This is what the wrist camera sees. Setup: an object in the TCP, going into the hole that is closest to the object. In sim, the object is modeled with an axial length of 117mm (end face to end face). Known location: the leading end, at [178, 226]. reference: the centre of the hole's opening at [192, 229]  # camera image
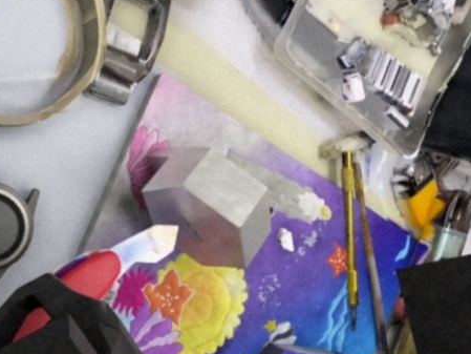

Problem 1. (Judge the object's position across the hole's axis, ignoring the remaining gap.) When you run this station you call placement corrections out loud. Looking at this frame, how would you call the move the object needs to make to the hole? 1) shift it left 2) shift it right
2
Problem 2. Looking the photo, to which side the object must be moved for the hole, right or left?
Right
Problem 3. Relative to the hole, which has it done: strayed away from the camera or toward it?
toward
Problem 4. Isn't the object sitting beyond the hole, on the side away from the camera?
No
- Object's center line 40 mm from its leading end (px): [105, 283]
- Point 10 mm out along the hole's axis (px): [179, 246]
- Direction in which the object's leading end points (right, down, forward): [0.74, -0.54, 0.39]
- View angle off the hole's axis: 62°
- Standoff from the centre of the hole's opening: 4.0 mm
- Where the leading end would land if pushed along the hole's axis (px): [183, 219]
